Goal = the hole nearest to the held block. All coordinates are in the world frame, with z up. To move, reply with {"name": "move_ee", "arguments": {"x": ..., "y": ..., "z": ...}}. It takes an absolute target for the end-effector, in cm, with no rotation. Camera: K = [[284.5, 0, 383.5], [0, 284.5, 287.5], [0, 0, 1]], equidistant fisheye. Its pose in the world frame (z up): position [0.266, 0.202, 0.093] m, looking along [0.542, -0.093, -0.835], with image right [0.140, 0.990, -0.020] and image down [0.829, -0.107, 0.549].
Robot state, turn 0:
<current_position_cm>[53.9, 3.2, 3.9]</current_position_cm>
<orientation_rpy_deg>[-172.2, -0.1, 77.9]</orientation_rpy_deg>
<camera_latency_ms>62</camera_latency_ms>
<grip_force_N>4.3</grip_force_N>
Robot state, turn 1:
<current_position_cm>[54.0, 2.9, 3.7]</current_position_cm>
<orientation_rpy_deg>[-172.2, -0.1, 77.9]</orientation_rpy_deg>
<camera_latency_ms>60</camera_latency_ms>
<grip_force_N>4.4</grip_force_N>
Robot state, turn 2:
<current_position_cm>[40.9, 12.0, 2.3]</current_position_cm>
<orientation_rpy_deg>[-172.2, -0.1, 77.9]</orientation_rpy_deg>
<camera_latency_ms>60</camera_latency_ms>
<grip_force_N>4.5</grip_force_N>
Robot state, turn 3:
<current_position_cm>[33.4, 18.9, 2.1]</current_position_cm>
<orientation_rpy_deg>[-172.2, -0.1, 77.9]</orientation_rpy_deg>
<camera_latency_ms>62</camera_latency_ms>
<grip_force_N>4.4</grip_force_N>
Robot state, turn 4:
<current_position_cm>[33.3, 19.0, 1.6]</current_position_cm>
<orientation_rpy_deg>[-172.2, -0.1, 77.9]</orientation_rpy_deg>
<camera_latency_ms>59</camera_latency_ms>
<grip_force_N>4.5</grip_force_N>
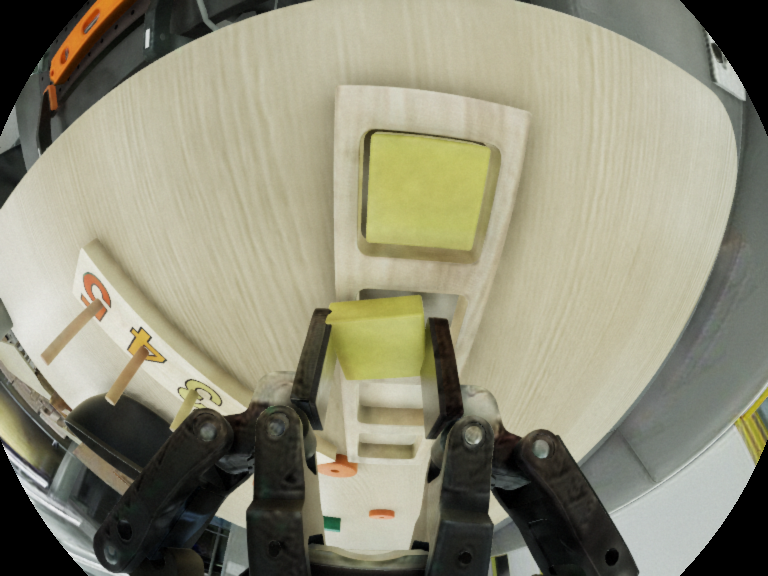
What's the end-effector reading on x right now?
33.3 cm
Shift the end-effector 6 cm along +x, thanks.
{"name": "move_ee", "arguments": {"x": 39.3, "y": 19.0, "z": 1.6}}
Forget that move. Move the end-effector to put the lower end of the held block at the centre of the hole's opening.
{"name": "move_ee", "arguments": {"x": 33.7, "y": 20.0, "z": 1.5}}
